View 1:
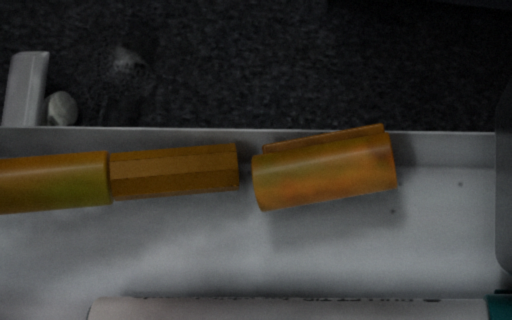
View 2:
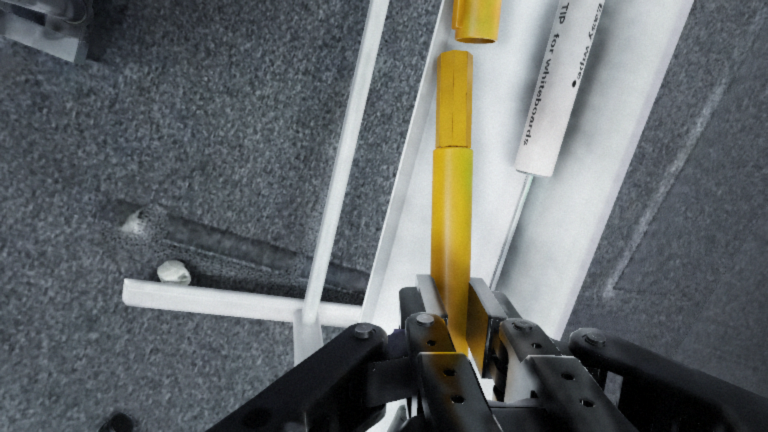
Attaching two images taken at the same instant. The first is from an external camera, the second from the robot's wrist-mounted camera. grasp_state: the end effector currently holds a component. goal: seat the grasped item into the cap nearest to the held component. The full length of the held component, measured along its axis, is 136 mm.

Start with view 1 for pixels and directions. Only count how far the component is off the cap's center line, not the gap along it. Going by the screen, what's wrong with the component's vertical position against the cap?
It's high

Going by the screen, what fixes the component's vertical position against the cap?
Bring it lower

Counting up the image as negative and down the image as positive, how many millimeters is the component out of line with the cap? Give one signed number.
-5.9 mm

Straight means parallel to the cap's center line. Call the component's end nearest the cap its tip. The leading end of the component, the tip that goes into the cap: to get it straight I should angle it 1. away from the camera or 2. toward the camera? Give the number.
2

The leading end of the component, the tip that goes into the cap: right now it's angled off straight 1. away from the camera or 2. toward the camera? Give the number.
1

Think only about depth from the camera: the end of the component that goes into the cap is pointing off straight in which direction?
Away from the camera

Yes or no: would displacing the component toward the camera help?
Yes

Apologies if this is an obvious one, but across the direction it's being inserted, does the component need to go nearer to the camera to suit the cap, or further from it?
nearer

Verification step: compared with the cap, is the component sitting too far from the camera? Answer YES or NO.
YES

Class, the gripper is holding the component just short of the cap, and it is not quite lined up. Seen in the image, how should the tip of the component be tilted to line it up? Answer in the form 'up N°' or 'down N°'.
up 4°
